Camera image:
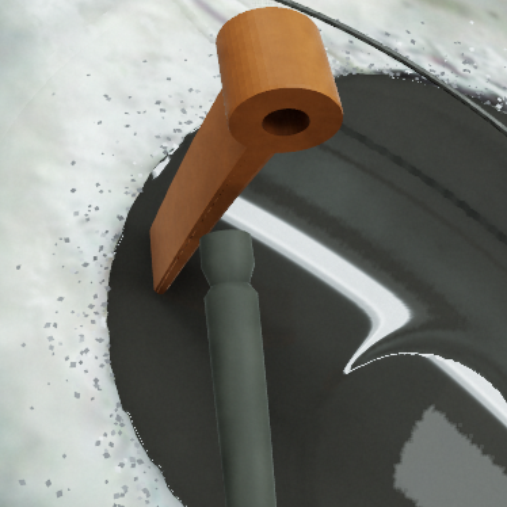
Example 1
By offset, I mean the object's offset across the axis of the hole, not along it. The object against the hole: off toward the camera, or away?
toward the camera
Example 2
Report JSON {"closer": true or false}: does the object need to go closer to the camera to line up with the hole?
{"closer": false}
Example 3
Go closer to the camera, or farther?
Farther.
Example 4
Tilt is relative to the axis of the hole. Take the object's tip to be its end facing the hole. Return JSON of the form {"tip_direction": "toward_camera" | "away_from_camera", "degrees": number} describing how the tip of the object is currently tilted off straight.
{"tip_direction": "toward_camera", "degrees": 10}
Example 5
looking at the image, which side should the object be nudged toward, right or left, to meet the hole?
right
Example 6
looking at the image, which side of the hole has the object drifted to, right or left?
left
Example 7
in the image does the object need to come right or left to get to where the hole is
right
